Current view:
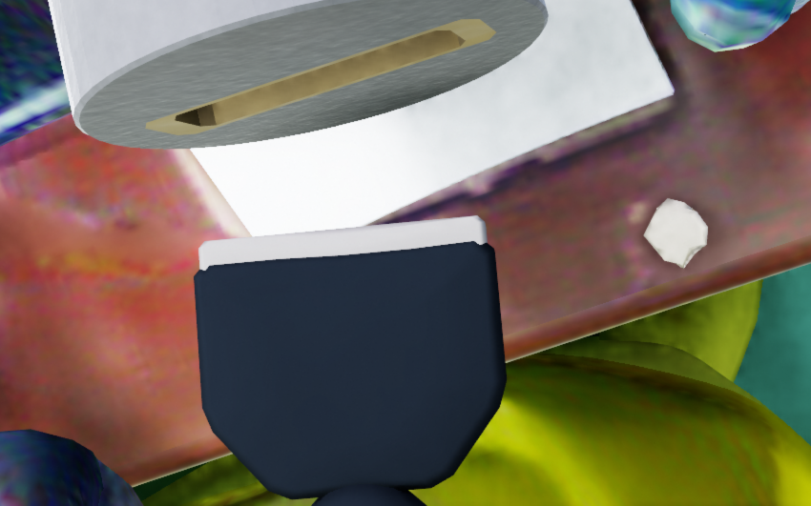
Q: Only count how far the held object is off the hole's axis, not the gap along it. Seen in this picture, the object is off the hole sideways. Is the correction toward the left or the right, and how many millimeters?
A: Toward the right, 2 mm
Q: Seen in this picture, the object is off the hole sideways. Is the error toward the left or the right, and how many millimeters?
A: Toward the left, 2 mm
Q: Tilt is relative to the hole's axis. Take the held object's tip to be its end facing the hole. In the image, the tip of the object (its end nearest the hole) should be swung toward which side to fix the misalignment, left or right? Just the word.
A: left
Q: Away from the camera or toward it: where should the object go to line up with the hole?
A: Away from it
